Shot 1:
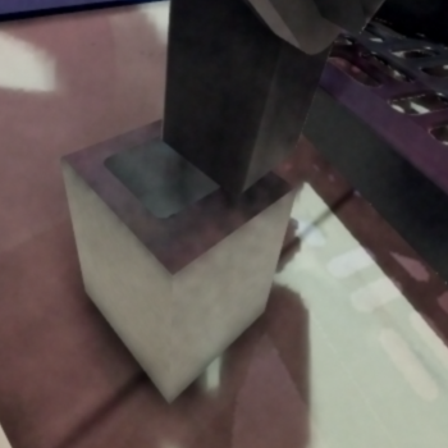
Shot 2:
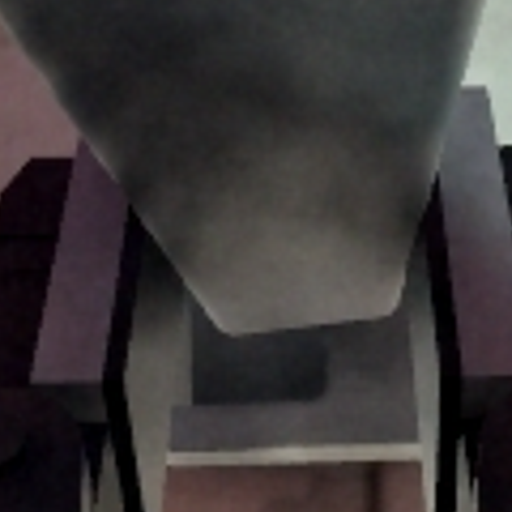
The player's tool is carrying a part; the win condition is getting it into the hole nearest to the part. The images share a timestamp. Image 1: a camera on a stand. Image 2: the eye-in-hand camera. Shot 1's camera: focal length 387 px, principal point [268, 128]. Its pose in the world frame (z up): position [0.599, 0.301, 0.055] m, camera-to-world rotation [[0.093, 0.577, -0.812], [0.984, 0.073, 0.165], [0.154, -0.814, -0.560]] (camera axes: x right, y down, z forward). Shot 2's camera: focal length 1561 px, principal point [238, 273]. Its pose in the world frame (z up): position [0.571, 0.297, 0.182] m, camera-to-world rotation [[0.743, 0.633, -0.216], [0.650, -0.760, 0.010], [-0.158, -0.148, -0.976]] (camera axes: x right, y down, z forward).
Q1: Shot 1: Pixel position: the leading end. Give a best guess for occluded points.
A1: [230, 142]
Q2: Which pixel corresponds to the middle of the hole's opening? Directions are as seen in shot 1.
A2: [173, 166]
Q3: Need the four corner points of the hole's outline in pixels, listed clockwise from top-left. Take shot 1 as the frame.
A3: [99, 160], [183, 126], [245, 172], [161, 222]
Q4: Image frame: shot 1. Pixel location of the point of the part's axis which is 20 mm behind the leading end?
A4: [248, 59]
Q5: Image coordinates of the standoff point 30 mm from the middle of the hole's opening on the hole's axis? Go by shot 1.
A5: [176, 38]
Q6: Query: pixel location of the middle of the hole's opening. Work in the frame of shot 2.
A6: [233, 312]
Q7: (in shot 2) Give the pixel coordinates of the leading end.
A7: [297, 235]
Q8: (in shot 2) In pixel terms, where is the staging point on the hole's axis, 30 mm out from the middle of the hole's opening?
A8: [186, 276]
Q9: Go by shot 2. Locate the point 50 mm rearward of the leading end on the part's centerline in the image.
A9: [281, 136]
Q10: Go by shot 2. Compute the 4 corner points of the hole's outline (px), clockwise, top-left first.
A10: [142, 227], [321, 217], [328, 400], [145, 407]
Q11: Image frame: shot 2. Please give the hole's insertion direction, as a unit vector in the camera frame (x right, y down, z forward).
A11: [0.16, 0.15, 0.98]
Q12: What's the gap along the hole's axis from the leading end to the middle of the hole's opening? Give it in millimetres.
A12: 9 mm
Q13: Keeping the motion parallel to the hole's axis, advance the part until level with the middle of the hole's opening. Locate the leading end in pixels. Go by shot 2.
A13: [306, 248]
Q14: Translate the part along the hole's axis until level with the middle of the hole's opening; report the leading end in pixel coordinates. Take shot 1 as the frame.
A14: [226, 174]
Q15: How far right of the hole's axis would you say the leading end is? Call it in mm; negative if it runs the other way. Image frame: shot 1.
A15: 12
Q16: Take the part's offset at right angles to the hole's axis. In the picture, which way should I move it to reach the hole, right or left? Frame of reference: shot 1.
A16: left
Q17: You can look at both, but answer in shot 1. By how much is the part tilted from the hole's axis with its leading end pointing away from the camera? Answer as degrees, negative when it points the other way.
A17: 4.3
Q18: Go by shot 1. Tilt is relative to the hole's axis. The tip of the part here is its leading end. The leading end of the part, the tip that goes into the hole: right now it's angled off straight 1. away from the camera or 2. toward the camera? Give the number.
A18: 1
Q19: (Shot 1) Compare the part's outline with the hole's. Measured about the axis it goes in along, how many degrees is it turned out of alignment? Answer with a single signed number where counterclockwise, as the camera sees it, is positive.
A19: +5.2 degrees
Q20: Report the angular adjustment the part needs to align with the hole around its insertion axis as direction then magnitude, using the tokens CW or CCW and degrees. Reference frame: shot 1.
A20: CW 5.2
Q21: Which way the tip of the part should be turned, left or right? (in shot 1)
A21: It should be turned to the right.
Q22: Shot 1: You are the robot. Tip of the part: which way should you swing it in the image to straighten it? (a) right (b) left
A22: a
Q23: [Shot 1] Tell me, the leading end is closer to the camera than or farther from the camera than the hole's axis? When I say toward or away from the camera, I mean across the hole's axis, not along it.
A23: Closer
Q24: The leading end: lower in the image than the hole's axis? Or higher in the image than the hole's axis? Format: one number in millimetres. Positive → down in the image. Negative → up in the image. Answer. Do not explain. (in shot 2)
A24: -8
